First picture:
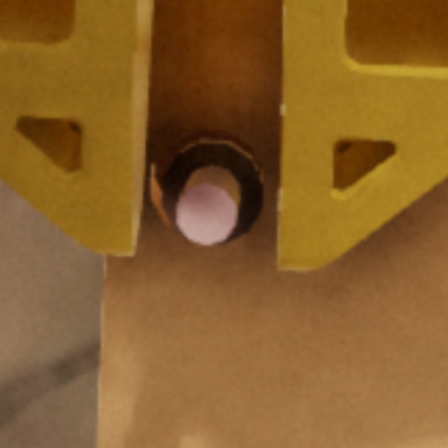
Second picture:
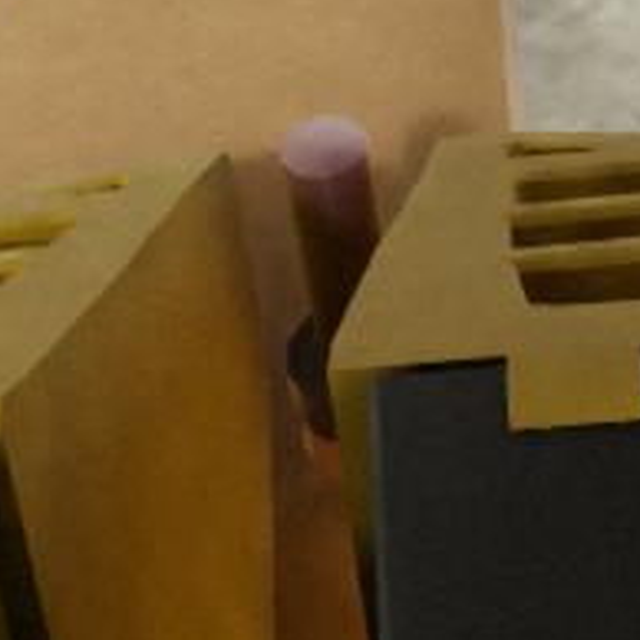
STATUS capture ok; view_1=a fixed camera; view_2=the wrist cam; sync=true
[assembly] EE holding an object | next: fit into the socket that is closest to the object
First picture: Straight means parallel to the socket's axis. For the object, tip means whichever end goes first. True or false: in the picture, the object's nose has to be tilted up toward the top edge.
True
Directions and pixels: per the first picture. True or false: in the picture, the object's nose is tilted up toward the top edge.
False
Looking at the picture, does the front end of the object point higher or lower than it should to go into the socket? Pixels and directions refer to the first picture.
lower
